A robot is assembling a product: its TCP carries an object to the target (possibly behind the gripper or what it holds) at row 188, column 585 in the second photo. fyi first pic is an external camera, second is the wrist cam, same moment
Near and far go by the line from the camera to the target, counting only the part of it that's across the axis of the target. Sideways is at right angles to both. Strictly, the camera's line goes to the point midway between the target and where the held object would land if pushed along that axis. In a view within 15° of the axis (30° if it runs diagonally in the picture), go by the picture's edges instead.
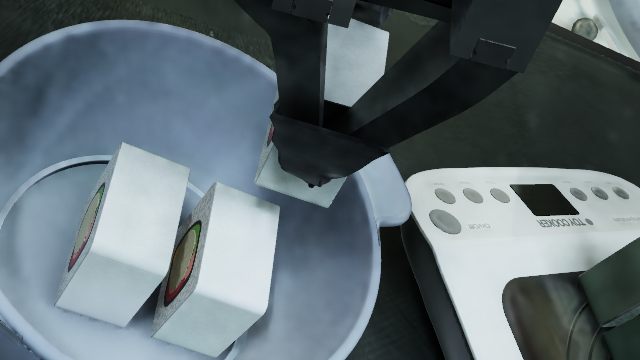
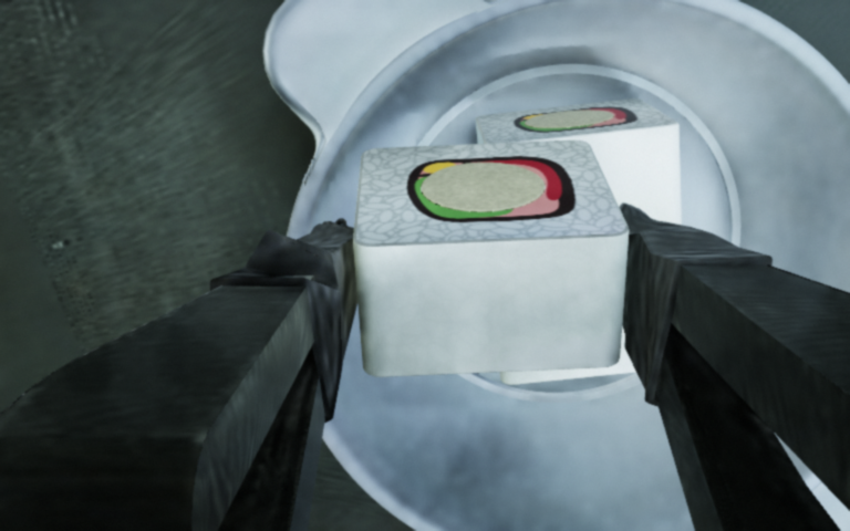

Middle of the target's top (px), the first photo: (241, 241)
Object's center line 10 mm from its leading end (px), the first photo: (261, 151)
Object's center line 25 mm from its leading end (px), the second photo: (481, 276)
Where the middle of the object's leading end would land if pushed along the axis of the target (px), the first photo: (246, 178)
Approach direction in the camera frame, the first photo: [-0.49, 0.51, 0.71]
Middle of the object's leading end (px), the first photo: (251, 172)
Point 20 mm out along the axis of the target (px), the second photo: (604, 215)
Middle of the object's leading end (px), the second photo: (471, 214)
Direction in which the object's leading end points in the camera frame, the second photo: [-0.02, -0.46, 0.89]
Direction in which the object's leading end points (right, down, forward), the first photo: [-0.33, 0.57, 0.75]
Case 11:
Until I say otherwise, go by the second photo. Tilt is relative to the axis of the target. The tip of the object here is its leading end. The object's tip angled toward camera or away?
toward
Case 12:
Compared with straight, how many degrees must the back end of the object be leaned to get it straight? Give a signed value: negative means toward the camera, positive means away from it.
-9.1°
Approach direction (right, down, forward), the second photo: [-0.01, -0.31, 0.95]
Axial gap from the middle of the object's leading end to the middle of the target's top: 4 mm
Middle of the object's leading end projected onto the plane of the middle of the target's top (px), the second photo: (470, 209)
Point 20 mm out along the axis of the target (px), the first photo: (273, 207)
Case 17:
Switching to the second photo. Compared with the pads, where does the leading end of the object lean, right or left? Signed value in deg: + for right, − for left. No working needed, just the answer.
-0.7
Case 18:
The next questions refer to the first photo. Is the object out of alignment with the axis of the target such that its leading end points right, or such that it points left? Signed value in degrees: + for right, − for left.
9.0
